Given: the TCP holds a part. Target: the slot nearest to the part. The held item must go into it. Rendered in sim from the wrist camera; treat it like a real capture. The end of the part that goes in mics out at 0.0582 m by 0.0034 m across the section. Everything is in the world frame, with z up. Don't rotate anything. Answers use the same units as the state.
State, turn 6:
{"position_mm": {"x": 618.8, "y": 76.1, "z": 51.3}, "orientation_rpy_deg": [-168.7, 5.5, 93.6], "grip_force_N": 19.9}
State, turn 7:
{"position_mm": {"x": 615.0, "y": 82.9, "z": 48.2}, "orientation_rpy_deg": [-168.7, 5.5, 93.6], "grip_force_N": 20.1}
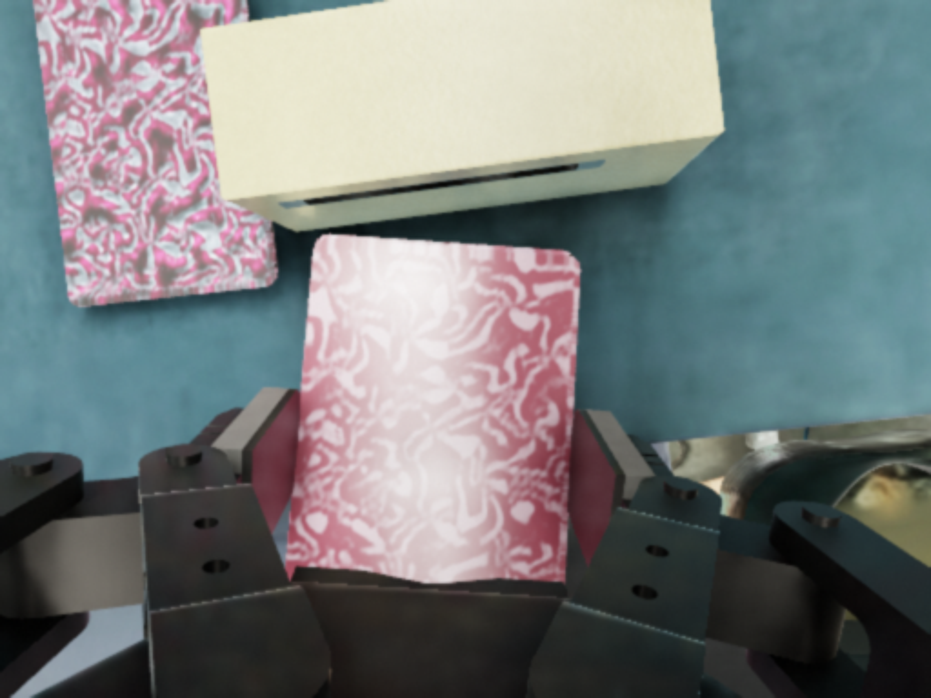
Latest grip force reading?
20.1 N
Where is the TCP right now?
{"x": 615.0, "y": 82.9, "z": 48.2}
